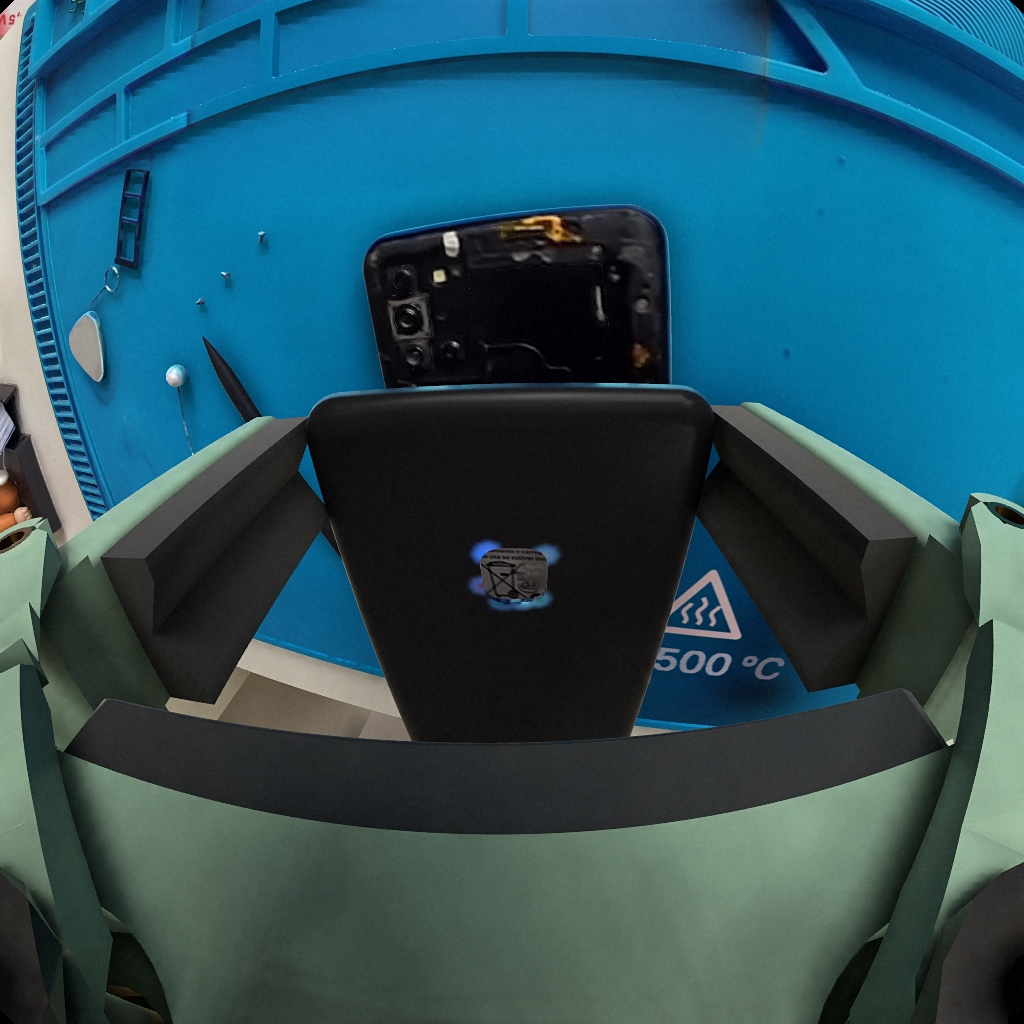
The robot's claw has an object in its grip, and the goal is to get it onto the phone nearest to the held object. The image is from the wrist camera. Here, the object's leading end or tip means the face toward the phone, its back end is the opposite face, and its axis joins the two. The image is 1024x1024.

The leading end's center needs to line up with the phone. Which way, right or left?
Left
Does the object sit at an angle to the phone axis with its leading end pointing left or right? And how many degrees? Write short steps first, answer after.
Leading end at x=518, y=674
10 mm back along its center line: x=519, y=705
If it were straight, that would be at x=510, y=703
The difference has a component of 8.6 px right
At about 3.96 px/mm, that's 8.6 / 3.96 = 2.2 mm
Its back end leans asin(2.2 / 10) = 13° that way, so its leading end points left
Answer: Left, 13 degrees
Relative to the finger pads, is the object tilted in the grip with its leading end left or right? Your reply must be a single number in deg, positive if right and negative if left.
1
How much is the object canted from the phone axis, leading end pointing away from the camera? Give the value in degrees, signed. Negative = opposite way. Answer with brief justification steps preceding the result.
If it were straight, the object would be seen about 53° from end-on
It's seen about 55° from end-on
Its back end leans 55 - 53 = 2° farther from the camera, so its leading end points closer to the camera
Answer: -2
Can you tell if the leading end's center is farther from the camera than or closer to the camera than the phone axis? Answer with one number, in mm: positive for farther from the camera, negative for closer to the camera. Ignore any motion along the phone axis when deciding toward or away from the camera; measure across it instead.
26.7
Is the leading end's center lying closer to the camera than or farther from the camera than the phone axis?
Farther
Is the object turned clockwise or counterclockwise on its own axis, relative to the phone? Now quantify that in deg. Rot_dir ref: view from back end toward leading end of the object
Clockwise, 5 degrees
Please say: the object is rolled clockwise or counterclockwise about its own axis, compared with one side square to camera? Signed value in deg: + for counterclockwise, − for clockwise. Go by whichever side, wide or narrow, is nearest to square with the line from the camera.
1
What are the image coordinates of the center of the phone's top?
x=531, y=518
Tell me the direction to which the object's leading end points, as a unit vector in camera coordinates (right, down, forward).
[0.01, -0.60, 0.80]
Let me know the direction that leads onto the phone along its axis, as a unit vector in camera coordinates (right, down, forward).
[0.22, -0.53, 0.82]
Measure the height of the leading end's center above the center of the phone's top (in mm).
32.6 mm
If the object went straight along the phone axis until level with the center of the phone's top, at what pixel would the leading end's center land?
x=540, y=594
